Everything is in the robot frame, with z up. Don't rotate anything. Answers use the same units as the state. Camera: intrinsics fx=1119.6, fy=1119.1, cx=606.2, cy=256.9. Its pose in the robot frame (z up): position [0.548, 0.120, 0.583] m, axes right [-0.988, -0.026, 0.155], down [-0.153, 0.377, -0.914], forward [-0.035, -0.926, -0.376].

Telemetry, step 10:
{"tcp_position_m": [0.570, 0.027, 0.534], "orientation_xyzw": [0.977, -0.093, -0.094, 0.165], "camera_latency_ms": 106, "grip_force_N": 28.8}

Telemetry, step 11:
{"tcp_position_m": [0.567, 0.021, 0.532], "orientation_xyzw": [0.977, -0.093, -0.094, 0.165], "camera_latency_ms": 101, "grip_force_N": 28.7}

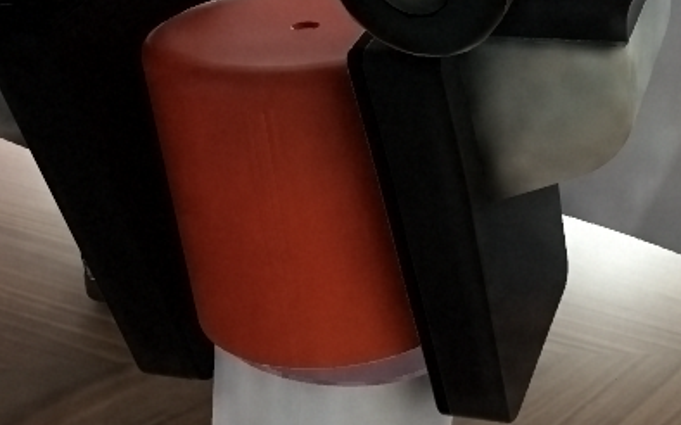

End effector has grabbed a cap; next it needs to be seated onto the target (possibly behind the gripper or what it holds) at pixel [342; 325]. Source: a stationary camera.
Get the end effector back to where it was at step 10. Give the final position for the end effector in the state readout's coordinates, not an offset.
[0.570, 0.027, 0.534]
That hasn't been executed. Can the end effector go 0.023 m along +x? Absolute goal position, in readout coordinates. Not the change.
[0.590, 0.021, 0.532]
